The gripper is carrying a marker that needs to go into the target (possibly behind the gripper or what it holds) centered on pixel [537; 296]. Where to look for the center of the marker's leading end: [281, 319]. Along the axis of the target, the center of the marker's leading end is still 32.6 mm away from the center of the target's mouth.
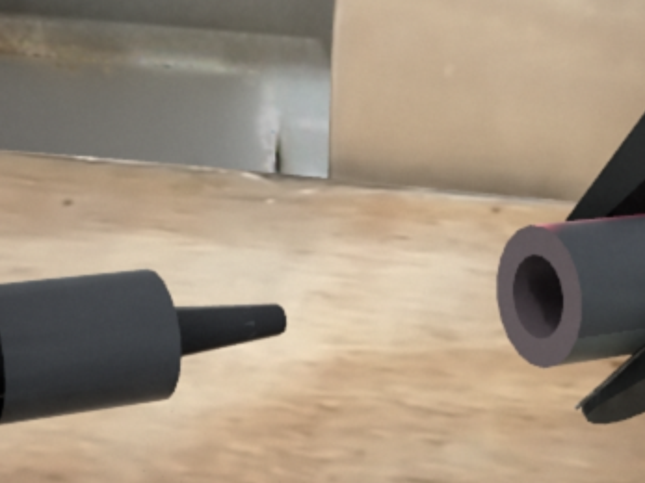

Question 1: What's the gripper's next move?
Shift the marker 4.5 mm to the far side. Then guide it straight in.
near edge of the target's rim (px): [563, 293]
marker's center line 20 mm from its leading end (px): [70, 345]
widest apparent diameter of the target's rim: 84 px
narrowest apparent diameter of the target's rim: 49 px
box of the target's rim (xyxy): [513, 254, 563, 338]
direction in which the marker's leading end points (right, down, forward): [0.82, -0.12, 0.56]
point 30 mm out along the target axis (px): [285, 328]
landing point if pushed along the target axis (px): [561, 285]
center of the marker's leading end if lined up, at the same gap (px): [261, 331]
